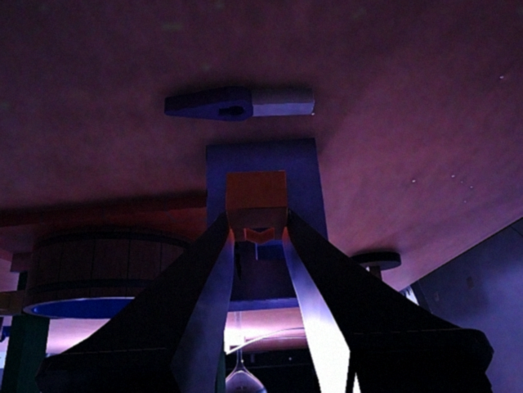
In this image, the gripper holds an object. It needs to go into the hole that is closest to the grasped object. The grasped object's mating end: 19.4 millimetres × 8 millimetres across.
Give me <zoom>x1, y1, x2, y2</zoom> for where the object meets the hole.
<zoom>200, 150, 360, 310</zoom>
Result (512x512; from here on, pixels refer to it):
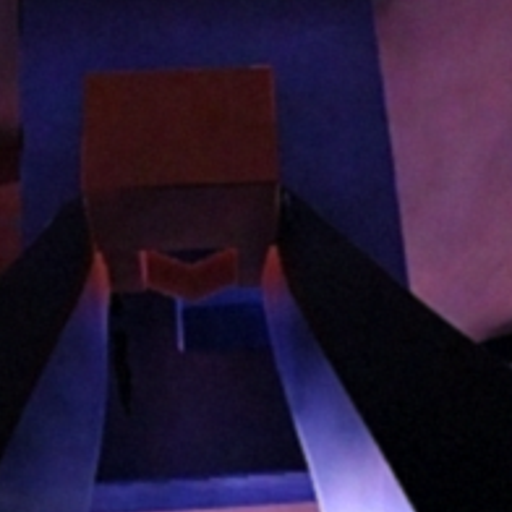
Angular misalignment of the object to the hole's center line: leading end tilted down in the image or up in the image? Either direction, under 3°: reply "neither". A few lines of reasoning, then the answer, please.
Leading end at (192, 290)
30 mm back along its center line: (183, 174)
If it were straight, that would be at (184, 212)
The difference has a component of 39.8 px up in the image
At about 8.89 px/mm, that's 39.8 / 8.89 = 4.5 mm
Its back end leans asin(4.5 / 30) = 9° that way, so its leading end points down in the image
Answer: Down
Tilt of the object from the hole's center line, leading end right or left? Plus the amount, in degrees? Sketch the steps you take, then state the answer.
Leading end at (192, 290)
30 mm back along its center line: (183, 174)
If it were straight, that would be at (184, 212)
The difference has a component of 1.3 px left
At about 9.45 px/mm, that's 1.3 / 9.45 = 0.1 mm
Its back end leans asin(0.1 / 30) = 0° that way
Answer: 0°
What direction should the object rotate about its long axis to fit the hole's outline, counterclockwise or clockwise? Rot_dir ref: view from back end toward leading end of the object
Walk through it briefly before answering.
Across its leading end, its midline runs from (171, 291) to (214, 290)
Matched to the hole, that would run from (171, 292) to (214, 289)
So it's rolled about 2° clockwise
Answer: Counterclockwise
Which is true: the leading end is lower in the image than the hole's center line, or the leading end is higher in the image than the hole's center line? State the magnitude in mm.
Lower, 0.9 mm
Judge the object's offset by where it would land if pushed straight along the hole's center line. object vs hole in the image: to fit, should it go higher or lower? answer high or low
high
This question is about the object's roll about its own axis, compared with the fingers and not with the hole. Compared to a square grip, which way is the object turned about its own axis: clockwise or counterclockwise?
Clockwise
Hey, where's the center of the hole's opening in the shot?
(261, 305)
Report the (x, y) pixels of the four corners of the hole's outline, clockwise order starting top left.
(174, 270), (341, 259), (350, 340), (179, 352)
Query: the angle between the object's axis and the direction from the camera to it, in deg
24°
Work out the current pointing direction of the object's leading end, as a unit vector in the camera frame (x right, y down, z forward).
[0.03, 0.51, 0.86]
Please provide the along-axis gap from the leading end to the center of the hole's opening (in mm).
10.3 mm
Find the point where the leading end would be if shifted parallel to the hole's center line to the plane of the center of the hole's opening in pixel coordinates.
(195, 311)
